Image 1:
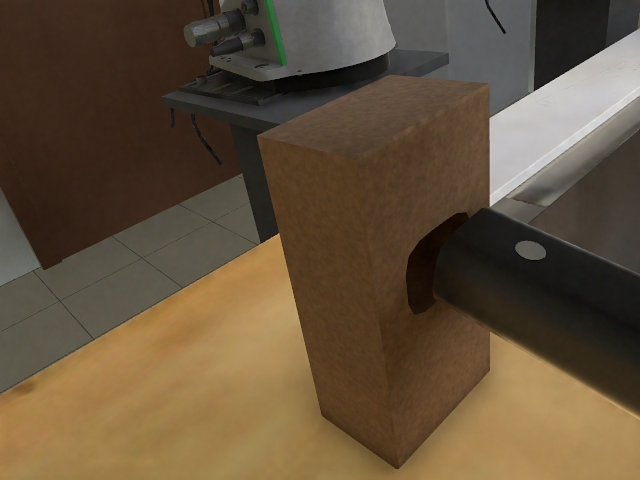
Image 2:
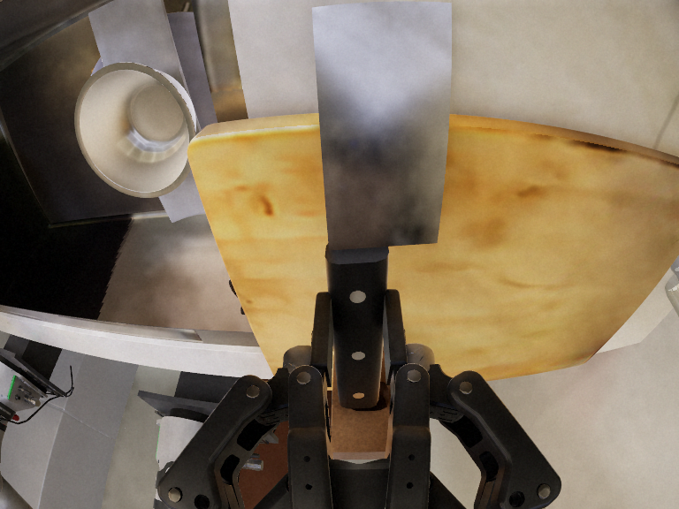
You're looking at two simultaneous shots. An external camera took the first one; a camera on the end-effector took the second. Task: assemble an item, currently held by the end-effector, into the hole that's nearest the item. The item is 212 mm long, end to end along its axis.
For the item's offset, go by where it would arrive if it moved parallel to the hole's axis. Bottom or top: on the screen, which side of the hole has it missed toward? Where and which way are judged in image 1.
top

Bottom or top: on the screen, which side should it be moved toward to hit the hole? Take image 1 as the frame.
bottom

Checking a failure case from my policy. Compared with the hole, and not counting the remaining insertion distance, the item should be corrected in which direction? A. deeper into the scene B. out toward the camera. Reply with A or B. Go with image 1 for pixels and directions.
B

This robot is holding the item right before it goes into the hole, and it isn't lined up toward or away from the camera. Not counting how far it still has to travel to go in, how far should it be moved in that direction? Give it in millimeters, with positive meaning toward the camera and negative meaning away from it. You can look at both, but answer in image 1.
+4.5 mm

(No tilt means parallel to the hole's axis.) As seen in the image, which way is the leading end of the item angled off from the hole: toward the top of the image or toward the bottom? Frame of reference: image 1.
top

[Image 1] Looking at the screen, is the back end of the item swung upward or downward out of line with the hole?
downward

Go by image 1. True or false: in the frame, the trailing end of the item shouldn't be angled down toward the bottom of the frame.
True

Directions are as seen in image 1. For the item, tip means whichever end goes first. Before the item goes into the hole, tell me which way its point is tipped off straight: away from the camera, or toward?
Toward
